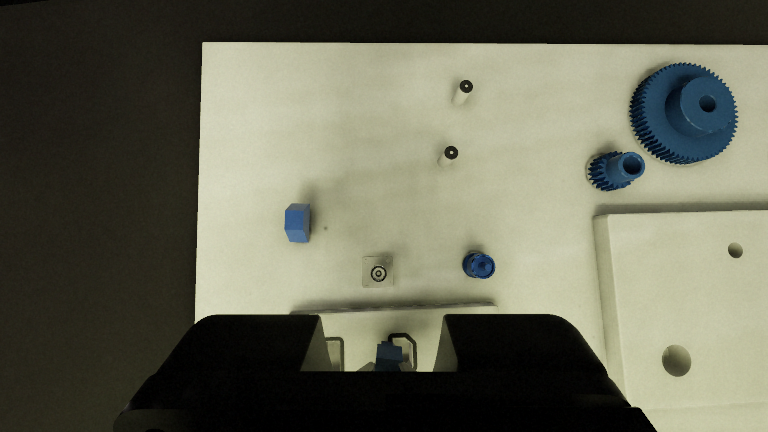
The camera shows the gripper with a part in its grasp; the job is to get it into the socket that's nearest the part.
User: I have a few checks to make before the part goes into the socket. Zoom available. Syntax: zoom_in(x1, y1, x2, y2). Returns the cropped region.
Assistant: zoom_in(340, 320, 440, 420)
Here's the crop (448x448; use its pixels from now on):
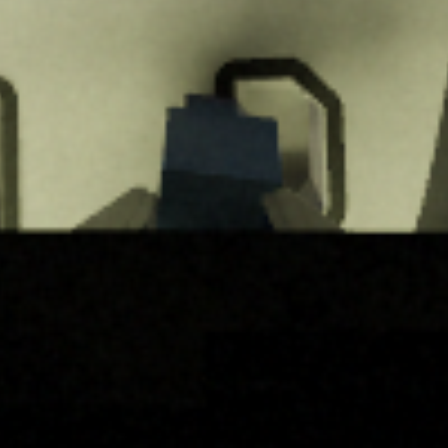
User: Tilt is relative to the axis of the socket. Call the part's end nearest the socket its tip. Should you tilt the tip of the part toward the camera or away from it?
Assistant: away
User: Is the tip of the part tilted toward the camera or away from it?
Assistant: toward
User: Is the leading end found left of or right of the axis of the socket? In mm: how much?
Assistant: left, 8 mm
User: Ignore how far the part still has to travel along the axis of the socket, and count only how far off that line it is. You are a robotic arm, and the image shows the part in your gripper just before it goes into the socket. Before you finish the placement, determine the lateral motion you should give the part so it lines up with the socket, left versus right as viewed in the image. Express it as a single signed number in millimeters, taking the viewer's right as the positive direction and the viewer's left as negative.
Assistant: +8 mm
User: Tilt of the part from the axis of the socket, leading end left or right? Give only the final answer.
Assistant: right
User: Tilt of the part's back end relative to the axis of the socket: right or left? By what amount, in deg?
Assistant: left, 5°
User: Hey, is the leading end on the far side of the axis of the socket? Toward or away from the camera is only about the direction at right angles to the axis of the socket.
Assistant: no
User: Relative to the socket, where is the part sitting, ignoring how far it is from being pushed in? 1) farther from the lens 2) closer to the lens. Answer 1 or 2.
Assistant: 2
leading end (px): (212, 166)
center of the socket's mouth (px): (280, 162)
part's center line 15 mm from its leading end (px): (211, 226)
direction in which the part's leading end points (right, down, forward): [0.01, 0.01, 1.00]
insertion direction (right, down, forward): [-0.06, 0.11, 0.99]
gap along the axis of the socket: 3 mm
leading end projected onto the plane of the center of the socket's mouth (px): (210, 158)
